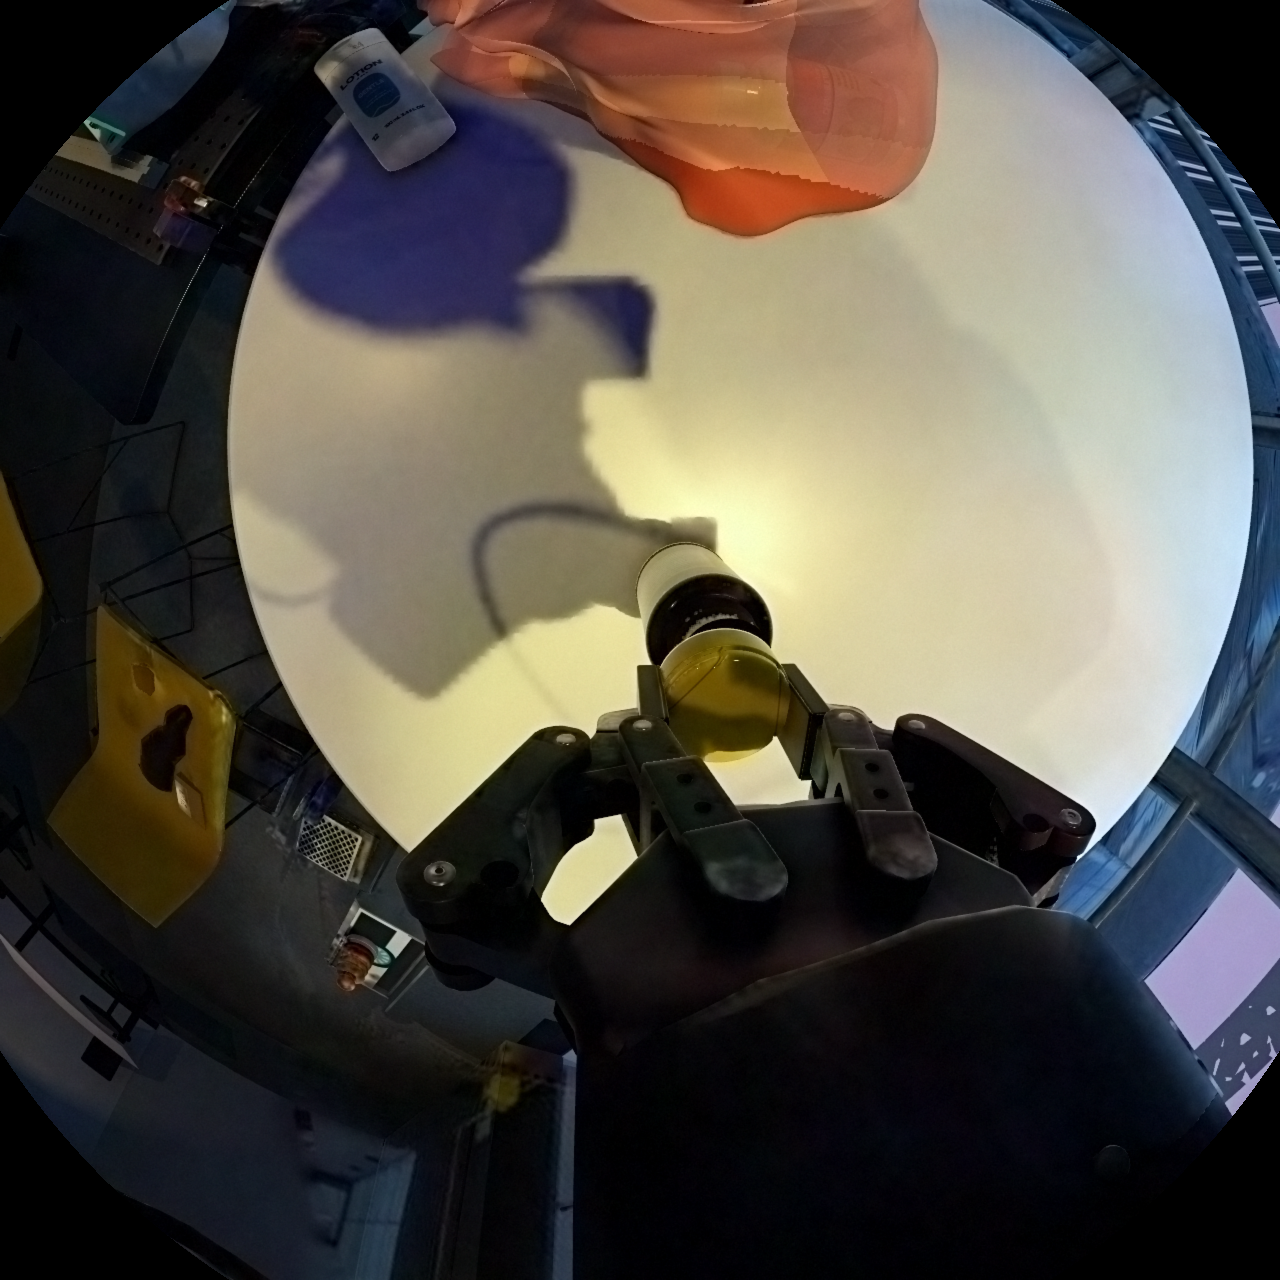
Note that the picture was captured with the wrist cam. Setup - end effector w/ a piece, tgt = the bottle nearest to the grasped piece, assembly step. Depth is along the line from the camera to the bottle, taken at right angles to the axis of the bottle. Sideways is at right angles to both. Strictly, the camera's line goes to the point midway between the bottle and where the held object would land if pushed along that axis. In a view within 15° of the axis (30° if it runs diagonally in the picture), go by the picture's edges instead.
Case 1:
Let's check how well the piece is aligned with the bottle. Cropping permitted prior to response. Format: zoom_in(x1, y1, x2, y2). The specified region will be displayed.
zoom_in(630, 590, 820, 780)
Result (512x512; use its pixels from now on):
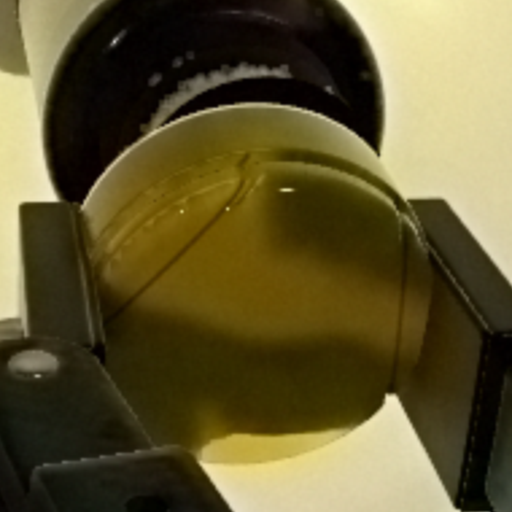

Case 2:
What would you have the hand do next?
Swing the piece's back end 4.0 degrees right and 8.6 degrees towards the camera, pivoting on its leading end. Shift the piece 4.8 mm right. Then guide it straight on.
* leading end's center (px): (238, 254)
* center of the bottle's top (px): (258, 203)
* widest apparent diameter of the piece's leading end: 339 px
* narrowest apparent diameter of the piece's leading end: 275 px
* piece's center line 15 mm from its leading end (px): (262, 331)
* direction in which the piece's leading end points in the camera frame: [-0.05, -0.49, 0.87]
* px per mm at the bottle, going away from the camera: 7.2
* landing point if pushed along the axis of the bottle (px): (223, 218)
